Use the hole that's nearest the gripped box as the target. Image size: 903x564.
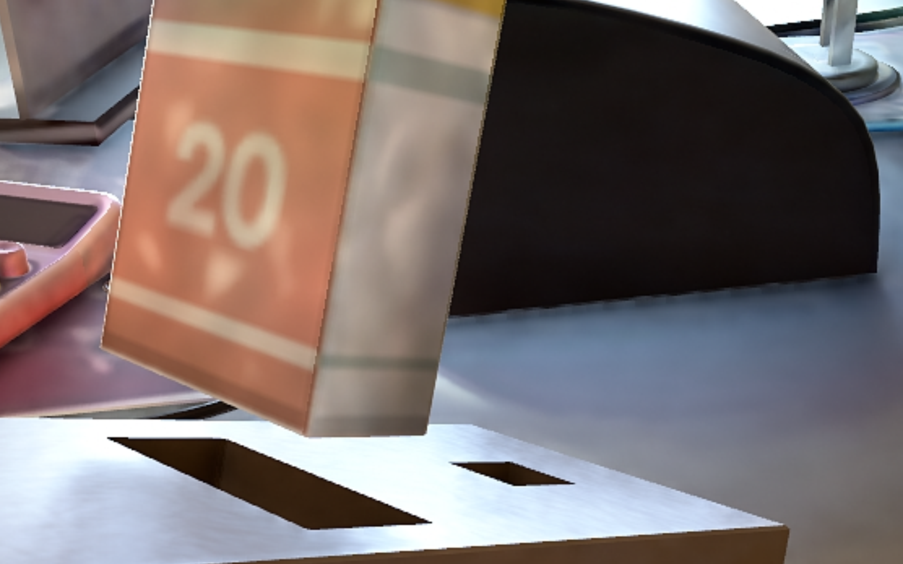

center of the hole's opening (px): [260, 478]
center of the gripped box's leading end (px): [254, 390]
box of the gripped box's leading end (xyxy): [97, 348, 428, 438]
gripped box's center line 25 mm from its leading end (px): [281, 230]
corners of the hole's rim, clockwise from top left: [104, 437], [224, 437], [436, 523], [308, 530]
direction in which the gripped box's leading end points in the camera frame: [-0.18, 0.98, 0.13]

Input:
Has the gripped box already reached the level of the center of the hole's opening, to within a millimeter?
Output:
no
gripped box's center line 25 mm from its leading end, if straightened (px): [278, 229]
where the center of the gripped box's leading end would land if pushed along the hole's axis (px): [240, 478]

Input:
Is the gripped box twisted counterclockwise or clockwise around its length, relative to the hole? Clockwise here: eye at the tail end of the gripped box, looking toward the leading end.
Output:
counterclockwise

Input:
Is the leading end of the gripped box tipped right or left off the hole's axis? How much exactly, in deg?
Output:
1° left

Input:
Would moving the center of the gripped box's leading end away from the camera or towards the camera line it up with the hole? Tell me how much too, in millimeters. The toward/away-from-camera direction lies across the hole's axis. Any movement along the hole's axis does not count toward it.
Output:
2.5 mm away

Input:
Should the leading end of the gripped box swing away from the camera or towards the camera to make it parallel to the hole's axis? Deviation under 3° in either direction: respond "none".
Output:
none

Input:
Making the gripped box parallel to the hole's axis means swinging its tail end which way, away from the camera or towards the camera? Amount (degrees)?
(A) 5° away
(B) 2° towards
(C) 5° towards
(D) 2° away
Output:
D
